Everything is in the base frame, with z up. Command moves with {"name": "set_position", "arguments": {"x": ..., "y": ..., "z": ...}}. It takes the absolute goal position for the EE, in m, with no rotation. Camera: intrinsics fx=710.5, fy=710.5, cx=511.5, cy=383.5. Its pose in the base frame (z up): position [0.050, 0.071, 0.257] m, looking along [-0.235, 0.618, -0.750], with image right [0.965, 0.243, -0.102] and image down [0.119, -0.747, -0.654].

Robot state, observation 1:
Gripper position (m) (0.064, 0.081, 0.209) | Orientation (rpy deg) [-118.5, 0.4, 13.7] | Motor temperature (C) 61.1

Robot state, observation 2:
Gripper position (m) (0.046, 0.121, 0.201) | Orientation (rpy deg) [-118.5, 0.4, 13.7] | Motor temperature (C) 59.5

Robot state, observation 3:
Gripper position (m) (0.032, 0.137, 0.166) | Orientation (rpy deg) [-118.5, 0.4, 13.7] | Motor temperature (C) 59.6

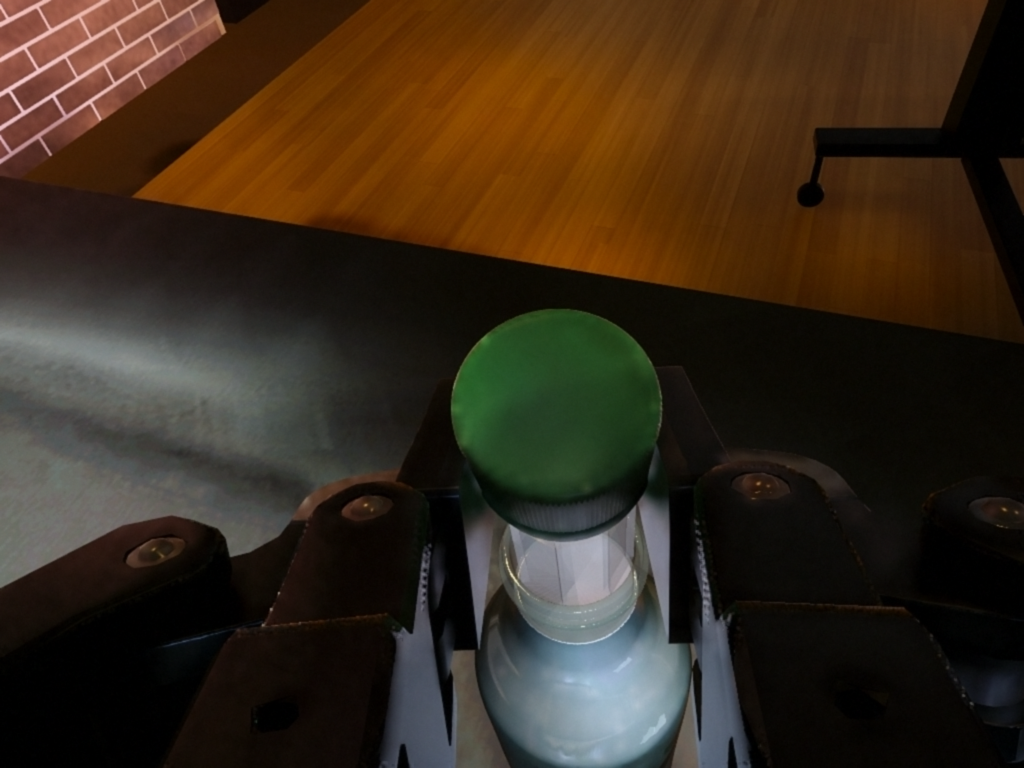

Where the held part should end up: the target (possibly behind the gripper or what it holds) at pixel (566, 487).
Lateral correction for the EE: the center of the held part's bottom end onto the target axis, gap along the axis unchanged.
{"name": "set_position", "arguments": {"x": 0.033, "y": 0.135, "z": 0.166}}
